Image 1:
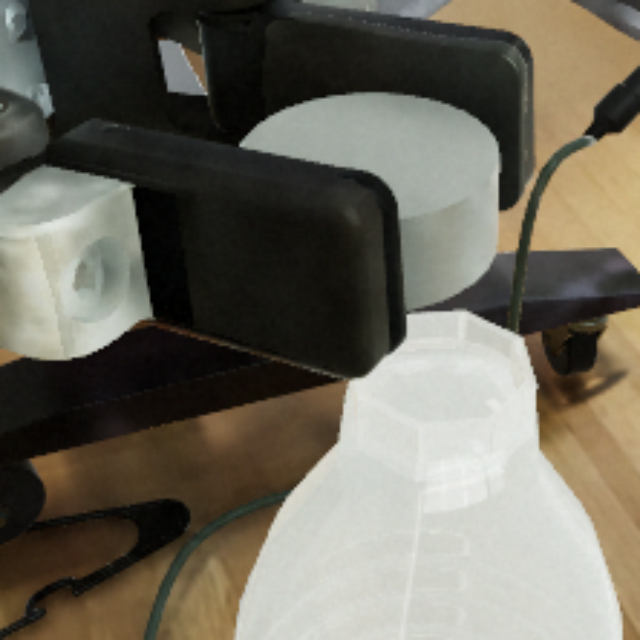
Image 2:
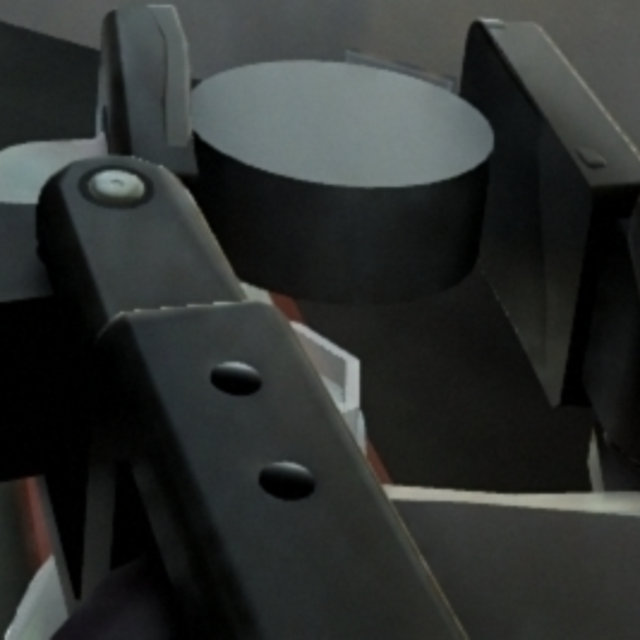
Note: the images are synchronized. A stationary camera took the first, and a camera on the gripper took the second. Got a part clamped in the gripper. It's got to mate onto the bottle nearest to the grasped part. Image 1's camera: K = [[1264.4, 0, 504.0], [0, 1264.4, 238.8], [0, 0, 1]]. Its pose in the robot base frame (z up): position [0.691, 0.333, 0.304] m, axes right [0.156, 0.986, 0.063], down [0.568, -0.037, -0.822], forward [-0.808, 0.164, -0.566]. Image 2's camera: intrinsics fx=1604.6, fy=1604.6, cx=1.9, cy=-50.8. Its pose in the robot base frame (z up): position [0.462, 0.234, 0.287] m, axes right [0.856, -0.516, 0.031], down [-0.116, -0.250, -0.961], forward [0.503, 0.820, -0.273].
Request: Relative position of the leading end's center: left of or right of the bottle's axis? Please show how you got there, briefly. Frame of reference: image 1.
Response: Leading end at [372, 240], bottle at [442, 366]
Gap along the axis ≈ 20.4 mm
Pushed straight on, it lands at [372, 371]
Its miss has a component of 70.6 px left
Scale that way ≈ 7.81 px/mm
Offset = 70.6 / 7.81 = 9.0 mm
So: left
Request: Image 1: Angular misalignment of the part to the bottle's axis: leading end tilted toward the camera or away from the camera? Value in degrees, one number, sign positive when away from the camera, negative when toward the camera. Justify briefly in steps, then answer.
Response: If it were straight, the part would be seen about 55° from end-on
It's seen about 57° from end-on
Its back end leans 57 - 55 = 2° away from the camera, so its leading end points toward the camera
So: -2
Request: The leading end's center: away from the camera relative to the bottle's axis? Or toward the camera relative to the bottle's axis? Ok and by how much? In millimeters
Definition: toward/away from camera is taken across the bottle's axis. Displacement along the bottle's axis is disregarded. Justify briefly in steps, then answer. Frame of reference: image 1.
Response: Image 1: leading end at [372, 240], bottle at [442, 366]
Image 2: leading end at [325, 228], bottle at [251, 368]
Let g be the gap along the axis, d the offset away from image 1's camera, and s the offset to the right in image 1
s ≈ -9.0 mm
In image 1 it looks 14.6 mm out along the axis: 0.76 g + 0.65 d + 0.02 s = 14.6
In image 2 it looks 14.4 mm out along the axis: 0.87 g - 0.29 d + 0.4 s = 14.4
Solving: g = 20.3 mm, d = -1.0 mm
So: toward, 1.0 mm
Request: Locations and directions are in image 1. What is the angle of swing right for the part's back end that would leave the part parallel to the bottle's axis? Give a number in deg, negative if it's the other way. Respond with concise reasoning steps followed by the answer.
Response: Leading end at [372, 240]
10 mm back along its center line: [369, 167]
If it were straight, that would be at [373, 168]
The difference has a component of 3.2 px left
At about 8.8 px/mm, that's 3.2 / 8.8 = 0.4 mm
Its back end leans asin(0.4 / 10) = 2° that way, so its leading end points right
So: 2
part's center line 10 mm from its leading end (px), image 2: [334, 136]
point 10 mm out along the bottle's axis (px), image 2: [258, 284]
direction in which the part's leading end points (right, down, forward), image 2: [-0.02, 0.95, 0.32]
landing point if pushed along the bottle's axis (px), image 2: [309, 408]
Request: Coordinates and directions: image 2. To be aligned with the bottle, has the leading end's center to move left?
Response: yes
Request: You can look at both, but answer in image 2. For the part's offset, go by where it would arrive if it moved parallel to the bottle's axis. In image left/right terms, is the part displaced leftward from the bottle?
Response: No
